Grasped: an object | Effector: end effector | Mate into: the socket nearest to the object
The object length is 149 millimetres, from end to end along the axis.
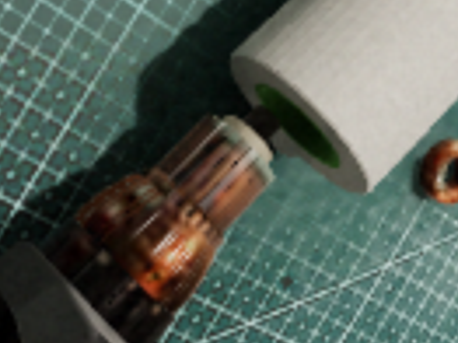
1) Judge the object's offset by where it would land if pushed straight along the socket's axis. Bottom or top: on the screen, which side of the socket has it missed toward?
top
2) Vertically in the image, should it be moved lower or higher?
Lower
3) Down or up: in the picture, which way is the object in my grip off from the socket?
up
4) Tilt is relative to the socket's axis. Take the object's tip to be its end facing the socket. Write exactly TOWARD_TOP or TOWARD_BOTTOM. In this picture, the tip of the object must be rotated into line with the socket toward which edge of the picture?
TOWARD_BOTTOM
